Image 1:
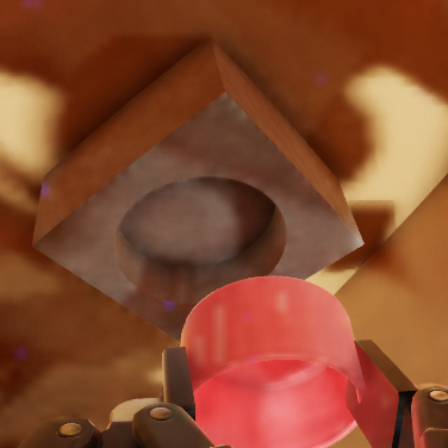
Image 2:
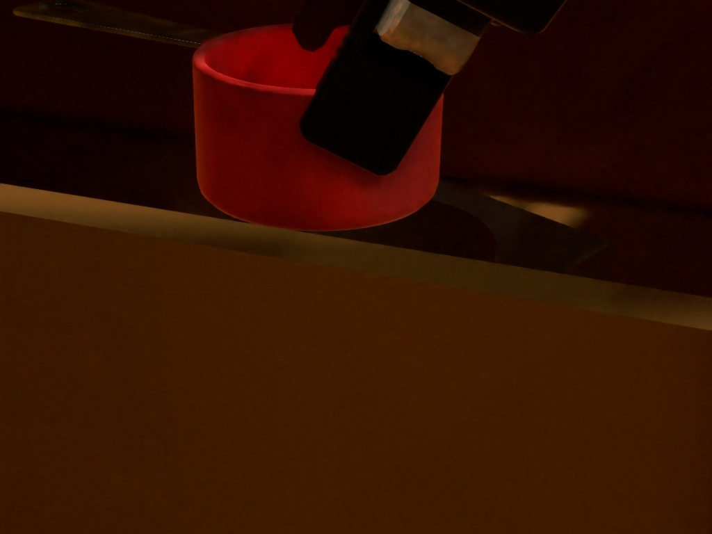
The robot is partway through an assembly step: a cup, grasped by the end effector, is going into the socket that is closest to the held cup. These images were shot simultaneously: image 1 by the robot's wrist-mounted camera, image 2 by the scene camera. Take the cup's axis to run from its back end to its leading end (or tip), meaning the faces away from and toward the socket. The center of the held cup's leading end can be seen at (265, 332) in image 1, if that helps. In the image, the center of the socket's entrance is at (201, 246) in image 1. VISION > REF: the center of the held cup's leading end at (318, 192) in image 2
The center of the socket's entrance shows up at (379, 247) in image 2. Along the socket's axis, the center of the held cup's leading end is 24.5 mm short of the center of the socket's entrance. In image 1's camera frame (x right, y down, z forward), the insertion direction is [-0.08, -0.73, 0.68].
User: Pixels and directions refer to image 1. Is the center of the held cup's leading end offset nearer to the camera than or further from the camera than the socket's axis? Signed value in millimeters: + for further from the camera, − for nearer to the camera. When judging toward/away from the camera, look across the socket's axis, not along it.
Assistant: 17.7

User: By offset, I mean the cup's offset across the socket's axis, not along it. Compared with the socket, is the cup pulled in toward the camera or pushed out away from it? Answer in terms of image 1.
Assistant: Pushed out

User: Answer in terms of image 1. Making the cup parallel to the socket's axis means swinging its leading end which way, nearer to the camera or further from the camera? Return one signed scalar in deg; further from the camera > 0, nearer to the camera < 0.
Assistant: -4

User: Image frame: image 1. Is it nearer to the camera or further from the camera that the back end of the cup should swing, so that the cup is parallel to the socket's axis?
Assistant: Further

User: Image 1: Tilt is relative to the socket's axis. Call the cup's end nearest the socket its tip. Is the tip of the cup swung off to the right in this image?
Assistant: Yes.

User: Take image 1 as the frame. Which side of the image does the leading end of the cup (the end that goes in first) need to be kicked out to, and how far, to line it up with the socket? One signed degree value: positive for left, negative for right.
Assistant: 5°
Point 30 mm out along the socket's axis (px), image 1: (210, 319)
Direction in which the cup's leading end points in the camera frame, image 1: [0.01, -0.69, 0.72]
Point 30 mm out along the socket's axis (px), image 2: (375, 131)
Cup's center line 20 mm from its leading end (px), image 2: (318, 104)
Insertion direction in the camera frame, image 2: [0.03, 0.88, 0.48]
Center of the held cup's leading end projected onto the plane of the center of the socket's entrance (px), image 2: (322, 289)
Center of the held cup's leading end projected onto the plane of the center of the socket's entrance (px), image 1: (254, 275)
